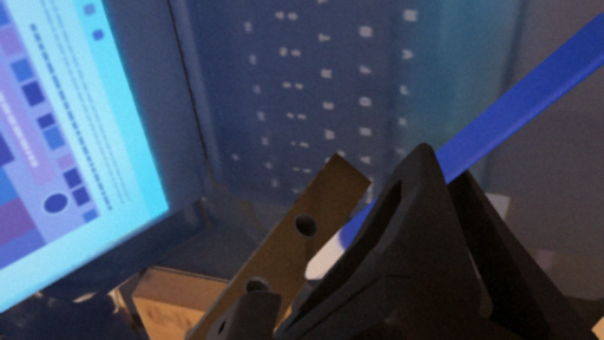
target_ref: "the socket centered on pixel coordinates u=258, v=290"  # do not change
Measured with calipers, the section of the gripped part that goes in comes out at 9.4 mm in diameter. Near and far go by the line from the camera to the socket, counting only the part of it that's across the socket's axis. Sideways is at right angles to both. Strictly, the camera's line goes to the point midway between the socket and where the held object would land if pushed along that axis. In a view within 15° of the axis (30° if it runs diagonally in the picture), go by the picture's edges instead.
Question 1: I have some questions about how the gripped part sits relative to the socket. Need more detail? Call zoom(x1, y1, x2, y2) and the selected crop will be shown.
zoom(250, 170, 420, 340)
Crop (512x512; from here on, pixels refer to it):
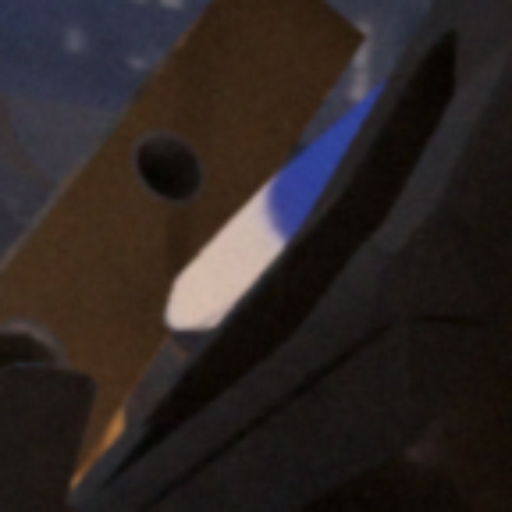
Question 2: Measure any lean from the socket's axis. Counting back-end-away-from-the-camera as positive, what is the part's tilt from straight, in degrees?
-1.8 degrees
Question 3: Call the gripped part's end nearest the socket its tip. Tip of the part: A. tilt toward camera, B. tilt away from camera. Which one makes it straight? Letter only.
A
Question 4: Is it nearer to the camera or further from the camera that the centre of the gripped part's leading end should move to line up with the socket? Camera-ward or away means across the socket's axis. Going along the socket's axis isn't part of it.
Nearer
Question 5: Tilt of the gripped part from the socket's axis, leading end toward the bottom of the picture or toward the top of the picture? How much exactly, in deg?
Up, 1.8°
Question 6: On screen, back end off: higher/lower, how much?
Lower, 1.8°
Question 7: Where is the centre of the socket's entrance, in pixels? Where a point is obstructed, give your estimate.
(26, 361)
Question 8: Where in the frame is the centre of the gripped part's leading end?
(173, 320)
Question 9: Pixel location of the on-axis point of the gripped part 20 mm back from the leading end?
(246, 262)
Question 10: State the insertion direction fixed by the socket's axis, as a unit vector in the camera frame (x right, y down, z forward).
[-0.45, 0.54, 0.71]
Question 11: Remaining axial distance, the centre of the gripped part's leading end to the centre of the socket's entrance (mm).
2 mm
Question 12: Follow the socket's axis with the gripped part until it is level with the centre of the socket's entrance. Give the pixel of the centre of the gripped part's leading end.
(166, 326)
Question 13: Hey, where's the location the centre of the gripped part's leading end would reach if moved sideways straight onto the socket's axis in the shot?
(32, 355)
